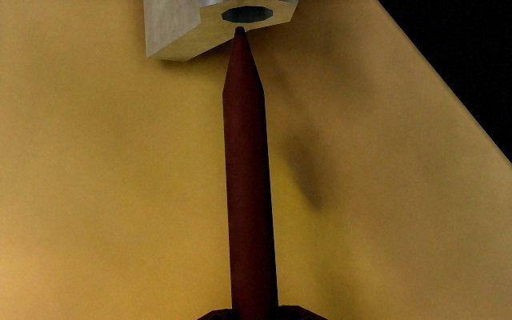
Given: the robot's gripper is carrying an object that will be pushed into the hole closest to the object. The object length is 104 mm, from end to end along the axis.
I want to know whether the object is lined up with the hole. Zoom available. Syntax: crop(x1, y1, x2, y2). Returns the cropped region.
crop(130, 0, 320, 190)
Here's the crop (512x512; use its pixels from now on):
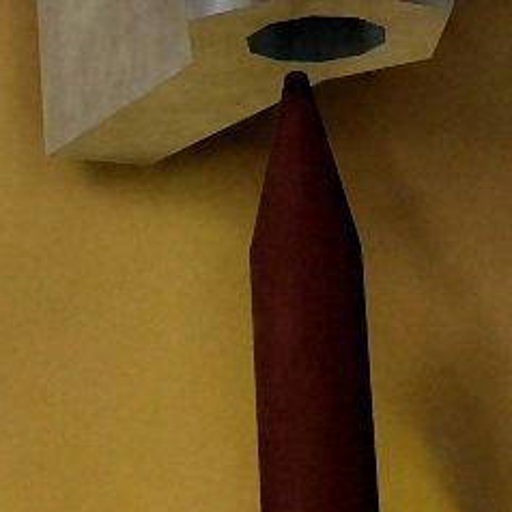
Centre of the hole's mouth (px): (316, 40)
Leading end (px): (296, 76)
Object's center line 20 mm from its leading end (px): (308, 288)
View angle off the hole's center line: 72°
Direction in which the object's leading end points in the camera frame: [-0.06, -0.97, 0.25]
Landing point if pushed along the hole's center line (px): (295, 58)
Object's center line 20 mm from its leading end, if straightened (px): (309, 300)
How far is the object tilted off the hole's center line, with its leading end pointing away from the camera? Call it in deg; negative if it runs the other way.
12
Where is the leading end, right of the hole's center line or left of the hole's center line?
Left
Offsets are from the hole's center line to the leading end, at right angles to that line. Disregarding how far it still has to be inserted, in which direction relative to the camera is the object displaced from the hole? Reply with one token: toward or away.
away
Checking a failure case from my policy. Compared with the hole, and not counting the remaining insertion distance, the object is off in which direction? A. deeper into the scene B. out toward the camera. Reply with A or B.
A
